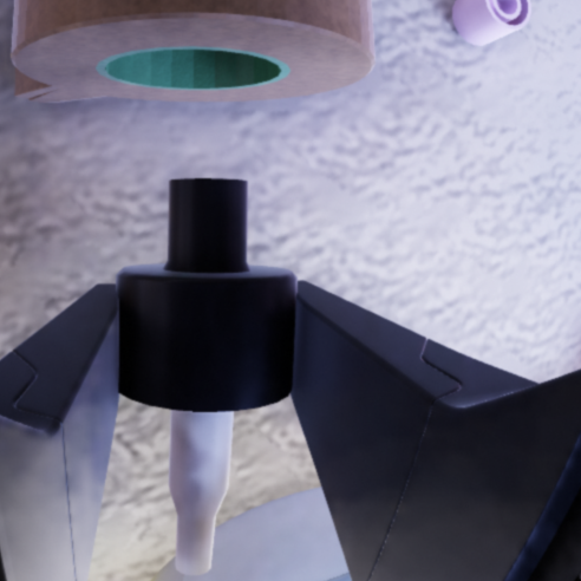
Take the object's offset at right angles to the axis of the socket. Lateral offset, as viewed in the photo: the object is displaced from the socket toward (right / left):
Right
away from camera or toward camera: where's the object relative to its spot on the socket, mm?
toward camera, 7 mm
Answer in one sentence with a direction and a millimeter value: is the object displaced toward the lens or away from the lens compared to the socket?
It is displaced 7 mm toward the lens.
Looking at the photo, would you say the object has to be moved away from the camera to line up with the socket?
Yes
